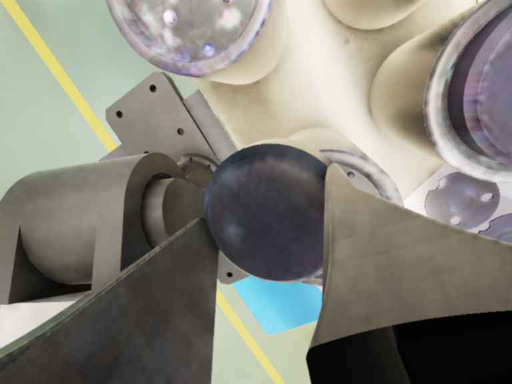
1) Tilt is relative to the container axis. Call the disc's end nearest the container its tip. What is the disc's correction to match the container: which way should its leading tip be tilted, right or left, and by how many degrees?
Left, 6.3 degrees
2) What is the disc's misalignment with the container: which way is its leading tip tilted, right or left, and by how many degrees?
Right, 6.3 degrees
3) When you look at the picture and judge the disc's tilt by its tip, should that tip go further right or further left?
The tip should go further left.
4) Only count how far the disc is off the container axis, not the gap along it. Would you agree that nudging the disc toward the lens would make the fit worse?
Yes
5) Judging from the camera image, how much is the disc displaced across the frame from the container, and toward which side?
20.1 mm toward the left
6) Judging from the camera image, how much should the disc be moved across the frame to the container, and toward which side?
20.1 mm toward the right
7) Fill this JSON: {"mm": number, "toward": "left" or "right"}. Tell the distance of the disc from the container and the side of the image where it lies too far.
{"mm": 20.1, "toward": "left"}
